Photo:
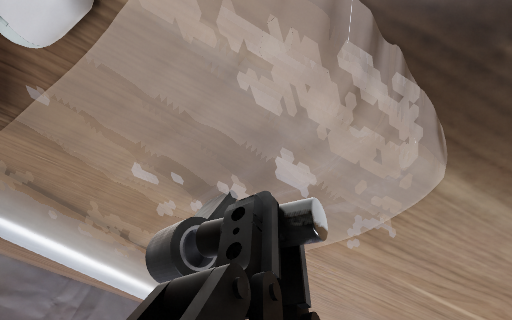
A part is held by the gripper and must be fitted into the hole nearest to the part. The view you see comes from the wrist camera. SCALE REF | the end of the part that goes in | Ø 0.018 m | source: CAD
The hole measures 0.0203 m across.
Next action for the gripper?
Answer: Tilt the part's tail end 5° toward the top of the picture and 14° to the near side, pivoting on its leading end. Move the part 3 mm toward the bottom of the picture. Then guide it straight in.

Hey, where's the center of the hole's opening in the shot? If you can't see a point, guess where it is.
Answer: (199, 247)

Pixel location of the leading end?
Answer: (206, 239)

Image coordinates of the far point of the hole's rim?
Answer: (214, 242)

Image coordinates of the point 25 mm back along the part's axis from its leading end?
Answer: (246, 232)

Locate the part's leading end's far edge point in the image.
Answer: (217, 236)

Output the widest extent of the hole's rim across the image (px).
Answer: 40

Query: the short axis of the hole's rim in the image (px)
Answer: 33

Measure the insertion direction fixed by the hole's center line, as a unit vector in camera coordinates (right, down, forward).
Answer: [-0.68, 0.37, 0.64]

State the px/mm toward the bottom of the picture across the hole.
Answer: 1.9

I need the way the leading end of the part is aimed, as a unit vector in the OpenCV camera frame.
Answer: [-0.84, 0.28, 0.46]

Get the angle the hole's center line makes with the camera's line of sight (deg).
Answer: 33

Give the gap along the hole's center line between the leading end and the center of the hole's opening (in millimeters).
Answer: 8

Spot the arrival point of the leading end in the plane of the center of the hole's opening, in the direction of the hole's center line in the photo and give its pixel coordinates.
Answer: (198, 242)

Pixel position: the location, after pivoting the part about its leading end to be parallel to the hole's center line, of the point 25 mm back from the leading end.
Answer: (237, 229)
